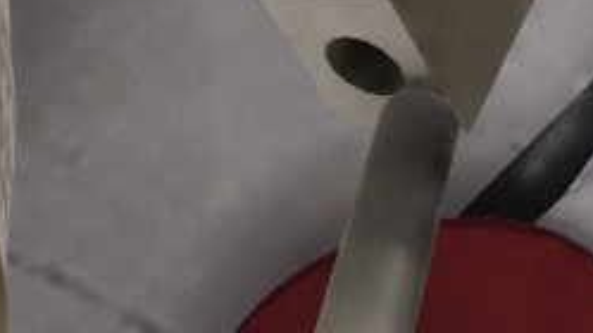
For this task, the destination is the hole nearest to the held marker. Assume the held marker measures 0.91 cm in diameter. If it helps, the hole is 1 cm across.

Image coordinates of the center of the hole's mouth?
(364, 66)

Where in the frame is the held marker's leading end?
(421, 117)

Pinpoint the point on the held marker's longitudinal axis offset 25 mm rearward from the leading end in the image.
(373, 301)

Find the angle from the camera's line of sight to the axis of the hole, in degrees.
59°

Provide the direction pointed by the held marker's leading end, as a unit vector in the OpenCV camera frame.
[0.13, -0.57, 0.81]

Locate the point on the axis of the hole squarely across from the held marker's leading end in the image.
(354, 84)

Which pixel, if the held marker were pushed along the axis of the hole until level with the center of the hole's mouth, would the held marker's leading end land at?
(430, 99)

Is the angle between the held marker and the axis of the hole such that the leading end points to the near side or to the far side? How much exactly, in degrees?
Far side, 15°

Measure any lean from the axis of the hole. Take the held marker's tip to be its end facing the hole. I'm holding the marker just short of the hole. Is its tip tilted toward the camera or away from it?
Away from the camera.

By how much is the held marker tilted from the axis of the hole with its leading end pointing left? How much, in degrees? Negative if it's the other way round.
9

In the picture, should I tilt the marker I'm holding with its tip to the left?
No
